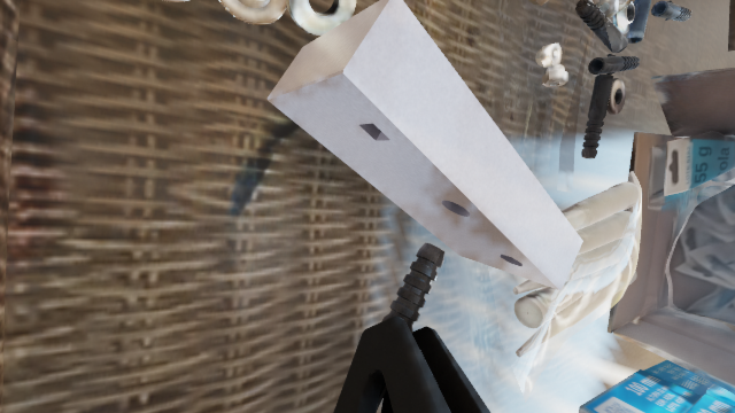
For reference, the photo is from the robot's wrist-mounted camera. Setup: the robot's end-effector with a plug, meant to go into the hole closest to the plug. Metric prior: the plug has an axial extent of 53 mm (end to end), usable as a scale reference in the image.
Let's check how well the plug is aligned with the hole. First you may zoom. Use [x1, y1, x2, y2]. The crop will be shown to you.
[370, 170, 530, 330]
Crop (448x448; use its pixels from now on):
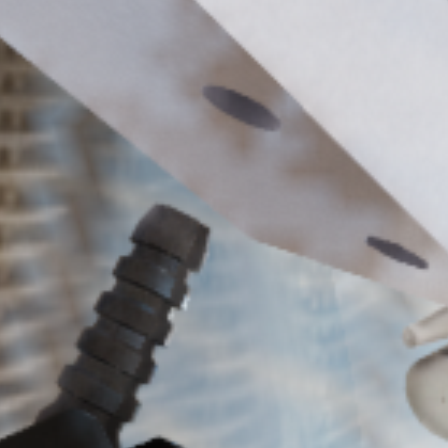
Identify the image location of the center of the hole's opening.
x=240, y=108
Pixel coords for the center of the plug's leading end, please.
x=183, y=215
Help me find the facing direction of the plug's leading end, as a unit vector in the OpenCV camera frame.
[0.46, -0.86, 0.21]
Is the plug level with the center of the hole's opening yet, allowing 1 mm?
no
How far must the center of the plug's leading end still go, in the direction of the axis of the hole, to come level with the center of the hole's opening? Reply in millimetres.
14.2 mm
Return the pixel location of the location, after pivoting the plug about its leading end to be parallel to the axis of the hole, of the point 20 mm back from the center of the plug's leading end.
x=100, y=369
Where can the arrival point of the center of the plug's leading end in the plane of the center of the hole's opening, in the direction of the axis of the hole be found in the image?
x=238, y=112
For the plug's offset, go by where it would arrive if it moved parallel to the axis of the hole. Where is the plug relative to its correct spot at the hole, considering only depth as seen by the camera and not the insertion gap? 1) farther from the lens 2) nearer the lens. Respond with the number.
1
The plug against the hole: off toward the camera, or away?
away
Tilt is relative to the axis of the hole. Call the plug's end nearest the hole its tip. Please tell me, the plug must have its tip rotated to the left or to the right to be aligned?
To the right.
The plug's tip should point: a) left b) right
b
